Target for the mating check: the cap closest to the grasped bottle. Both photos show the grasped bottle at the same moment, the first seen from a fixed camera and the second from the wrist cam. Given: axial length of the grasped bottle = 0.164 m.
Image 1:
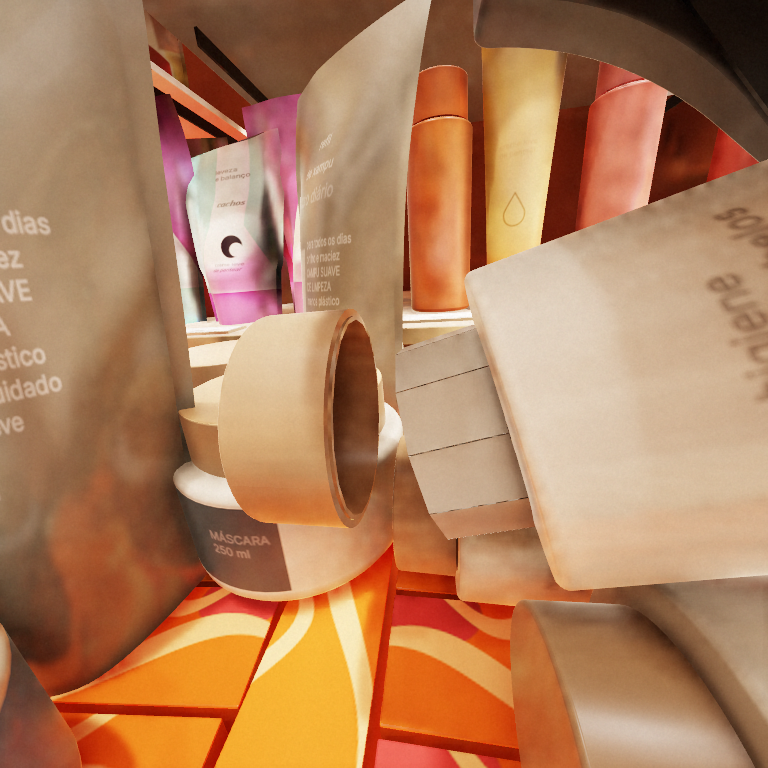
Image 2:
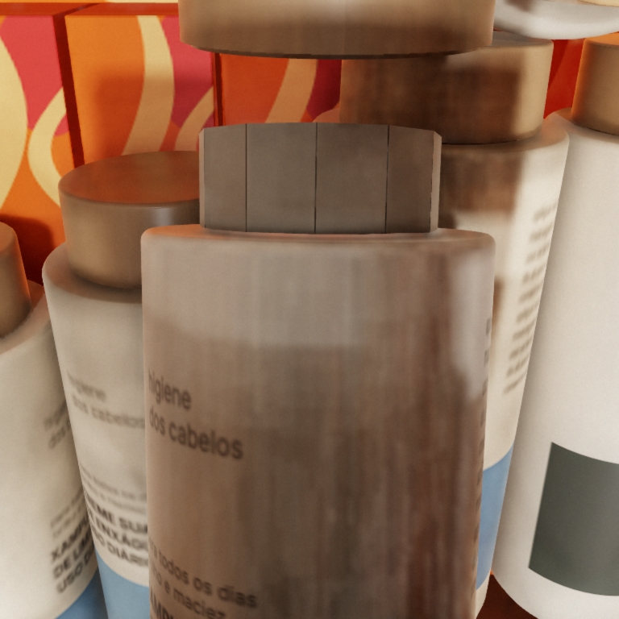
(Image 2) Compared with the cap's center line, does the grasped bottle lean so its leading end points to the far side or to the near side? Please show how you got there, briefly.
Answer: Leading end at [319, 134]
50 mm back along its center line: [314, 426]
If it were straight, that would be at [317, 392]
The difference has a component of 42.8 px to the near side
At about 3.03 px/mm, that's 42.8 / 3.03 = 14.1 mm
Its back end leans asin(14.1 / 50) = 16° that way, so its leading end points to the far side
Final answer: Far side

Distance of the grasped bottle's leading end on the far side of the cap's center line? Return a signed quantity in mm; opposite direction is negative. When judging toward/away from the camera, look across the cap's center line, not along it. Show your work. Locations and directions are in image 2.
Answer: Image 2: leading end at [319, 134], cap at [335, 43]
Image 1: leading end at [429, 436], cap at [362, 414]
Let g be the gap along the axis, d the offset away from image 2's camera, and s the offset to the right in image 2
s ≈ -2.2 mm
In image 2 it looks 14.0 mm out along the axis: 1.0 g - 0.09 d = 14.0
In image 1 it looks 4.8 mm across the axis (down is positive): 0.84 d - 0.54 s = 4.8
Solving: g = 14.4 mm, d = 4.3 mm
Final answer: 4.3

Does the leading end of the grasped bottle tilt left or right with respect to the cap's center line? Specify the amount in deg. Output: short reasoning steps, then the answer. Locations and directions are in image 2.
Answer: Leading end at [319, 134]
50 mm back along its center line: [314, 426]
If it were straight, that would be at [317, 392]
The difference has a component of 1.3 px left
At about 5.38 px/mm, that's 1.3 / 5.38 = 0.2 mm
Its back end leans asin(0.2 / 50) = 0° that way
Final answer: 0 deg

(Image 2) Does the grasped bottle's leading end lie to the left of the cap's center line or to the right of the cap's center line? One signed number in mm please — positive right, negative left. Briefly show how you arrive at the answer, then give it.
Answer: Leading end at [319, 134], cap at [335, 43]
Gap along the axis ≈ 14.4 mm
Pushed straight in, it lands at [320, 40]
Its miss has a component of 14.6 px left
Scale that way ≈ 6.56 px/mm
Offset = 14.6 / 6.56 = 2.2 mm
Final answer: -2.2
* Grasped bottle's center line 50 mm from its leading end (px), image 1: [714, 369]
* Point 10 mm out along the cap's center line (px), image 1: [407, 414]
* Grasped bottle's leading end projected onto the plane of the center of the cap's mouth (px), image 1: [363, 436]
